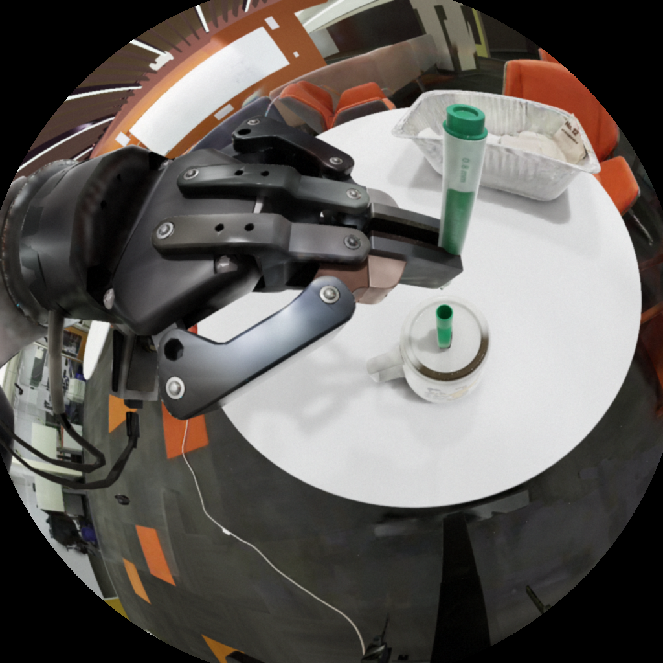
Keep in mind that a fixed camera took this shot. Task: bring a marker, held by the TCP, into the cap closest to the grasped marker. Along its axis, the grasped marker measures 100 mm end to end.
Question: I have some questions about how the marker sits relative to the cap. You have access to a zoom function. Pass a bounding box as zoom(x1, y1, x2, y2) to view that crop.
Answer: zoom(400, 240, 500, 340)
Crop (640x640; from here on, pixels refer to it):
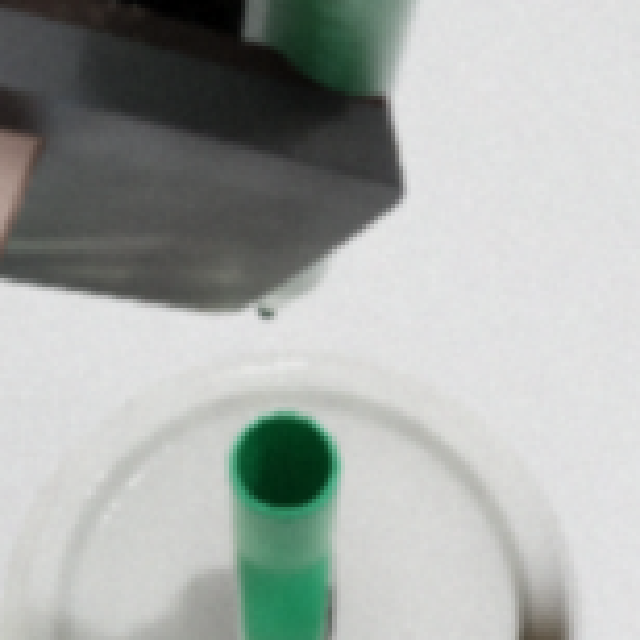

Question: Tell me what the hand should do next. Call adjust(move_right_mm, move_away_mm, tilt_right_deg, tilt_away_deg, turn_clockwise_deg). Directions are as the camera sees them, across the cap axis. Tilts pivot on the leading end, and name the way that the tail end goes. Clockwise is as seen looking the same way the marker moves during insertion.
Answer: adjust(1.6, -6.6, -7, 6, 0)
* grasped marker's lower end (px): [264, 318]
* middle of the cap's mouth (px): [284, 462]
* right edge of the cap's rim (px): [333, 462]
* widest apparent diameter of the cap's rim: 99 px
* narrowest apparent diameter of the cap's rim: 92 px
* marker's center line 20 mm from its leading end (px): [289, 213]
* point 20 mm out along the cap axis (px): [284, 361]
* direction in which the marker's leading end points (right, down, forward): [0.32, 0.23, 0.92]
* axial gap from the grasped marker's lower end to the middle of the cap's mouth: 15 mm
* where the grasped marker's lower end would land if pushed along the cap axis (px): [267, 397]
